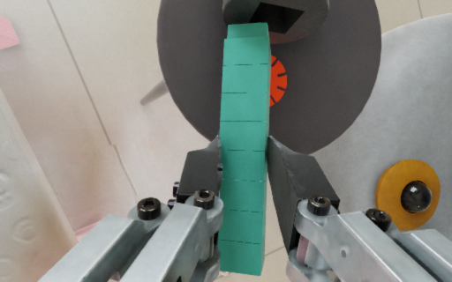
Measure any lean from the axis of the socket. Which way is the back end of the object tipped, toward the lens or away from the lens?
Away from the lens
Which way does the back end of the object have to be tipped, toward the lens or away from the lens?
Toward the lens
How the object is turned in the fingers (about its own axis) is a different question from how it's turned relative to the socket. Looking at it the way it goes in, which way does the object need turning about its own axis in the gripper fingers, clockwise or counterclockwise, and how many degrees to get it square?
13.5° clockwise
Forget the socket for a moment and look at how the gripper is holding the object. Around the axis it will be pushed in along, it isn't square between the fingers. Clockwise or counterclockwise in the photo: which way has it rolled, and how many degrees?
counterclockwise, 13.5 degrees
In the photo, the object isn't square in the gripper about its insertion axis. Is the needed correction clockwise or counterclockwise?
Clockwise
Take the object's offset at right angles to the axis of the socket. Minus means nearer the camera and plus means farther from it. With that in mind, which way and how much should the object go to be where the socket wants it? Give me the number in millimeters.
-3.5 mm
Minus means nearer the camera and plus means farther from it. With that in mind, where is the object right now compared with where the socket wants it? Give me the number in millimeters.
+3.5 mm
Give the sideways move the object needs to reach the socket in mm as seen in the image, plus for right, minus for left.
+11.4 mm
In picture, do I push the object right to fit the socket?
Yes
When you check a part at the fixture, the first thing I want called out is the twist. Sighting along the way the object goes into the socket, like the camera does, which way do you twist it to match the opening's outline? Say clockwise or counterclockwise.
clockwise
